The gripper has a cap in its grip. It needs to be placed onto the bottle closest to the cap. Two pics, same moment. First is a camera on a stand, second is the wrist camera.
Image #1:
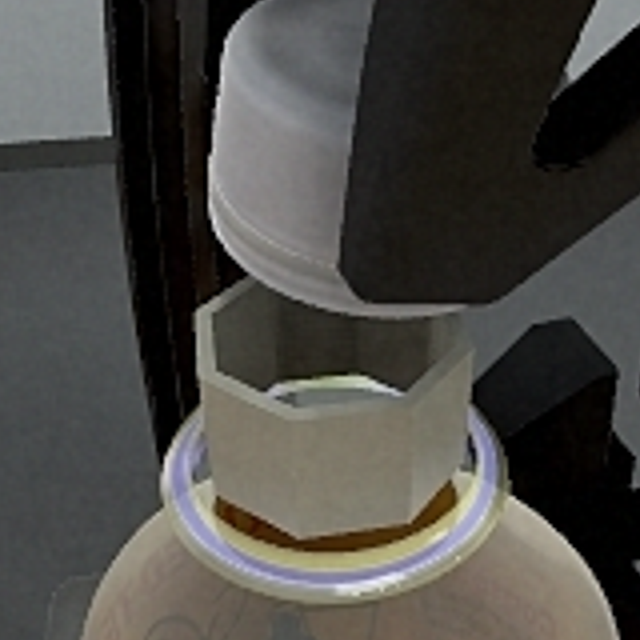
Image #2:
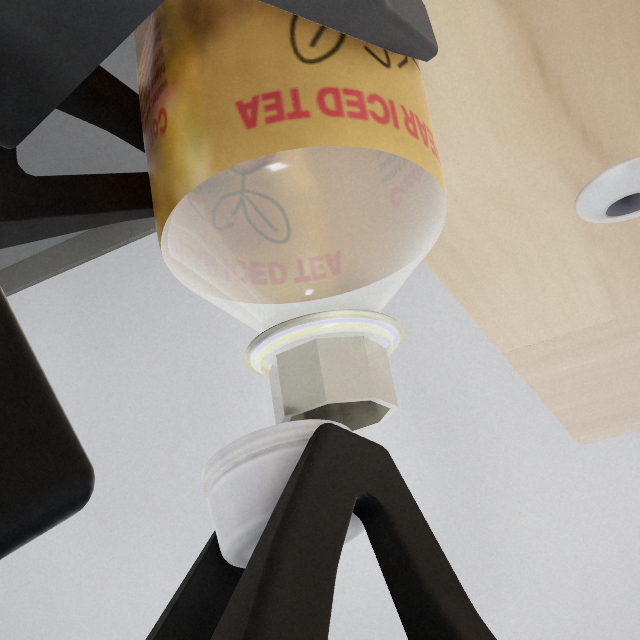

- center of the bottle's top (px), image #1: (330, 328)
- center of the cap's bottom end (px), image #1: (375, 202)
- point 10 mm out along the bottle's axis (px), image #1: (330, 220)
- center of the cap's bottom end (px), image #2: (279, 459)
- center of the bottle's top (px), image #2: (337, 419)
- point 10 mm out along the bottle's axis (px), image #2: (345, 470)
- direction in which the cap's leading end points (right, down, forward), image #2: [-0.27, -0.79, 0.54]
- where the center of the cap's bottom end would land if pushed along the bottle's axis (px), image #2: (275, 430)
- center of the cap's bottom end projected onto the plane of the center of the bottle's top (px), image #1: (374, 258)
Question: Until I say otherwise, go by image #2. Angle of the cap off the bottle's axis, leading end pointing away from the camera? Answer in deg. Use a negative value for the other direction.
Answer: 9
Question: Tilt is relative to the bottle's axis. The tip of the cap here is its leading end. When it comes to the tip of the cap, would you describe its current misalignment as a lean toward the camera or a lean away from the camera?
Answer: Away
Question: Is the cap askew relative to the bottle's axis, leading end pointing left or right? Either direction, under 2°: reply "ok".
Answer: left
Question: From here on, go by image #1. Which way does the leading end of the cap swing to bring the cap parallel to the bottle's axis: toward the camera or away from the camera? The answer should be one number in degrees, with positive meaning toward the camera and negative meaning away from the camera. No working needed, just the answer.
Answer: 10
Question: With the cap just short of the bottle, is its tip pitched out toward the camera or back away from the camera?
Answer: Back away from the camera
